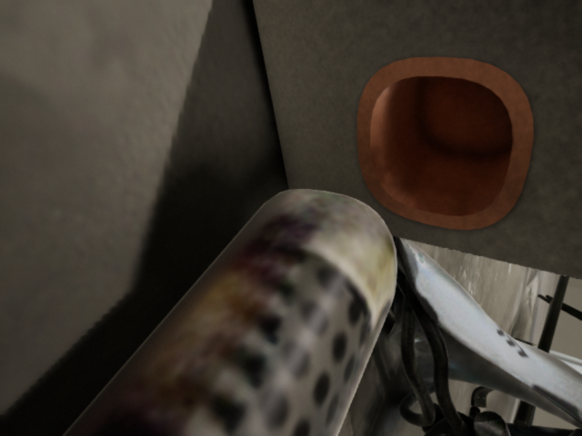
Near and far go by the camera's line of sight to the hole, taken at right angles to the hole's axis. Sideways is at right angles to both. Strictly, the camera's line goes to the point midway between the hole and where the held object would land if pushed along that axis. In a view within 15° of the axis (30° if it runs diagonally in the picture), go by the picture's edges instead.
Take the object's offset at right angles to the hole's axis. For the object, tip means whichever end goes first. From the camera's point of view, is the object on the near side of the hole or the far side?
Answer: The far side.

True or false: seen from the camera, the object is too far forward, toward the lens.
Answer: False

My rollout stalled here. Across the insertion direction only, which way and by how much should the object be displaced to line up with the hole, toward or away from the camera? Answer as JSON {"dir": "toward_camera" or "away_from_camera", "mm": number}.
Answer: {"dir": "toward_camera", "mm": 11.4}

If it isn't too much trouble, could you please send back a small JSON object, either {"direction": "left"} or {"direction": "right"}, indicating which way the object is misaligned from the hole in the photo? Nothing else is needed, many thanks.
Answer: {"direction": "left"}

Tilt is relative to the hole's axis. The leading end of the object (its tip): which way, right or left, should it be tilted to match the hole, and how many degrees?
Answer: Right, 6.1°

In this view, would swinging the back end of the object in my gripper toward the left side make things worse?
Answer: No
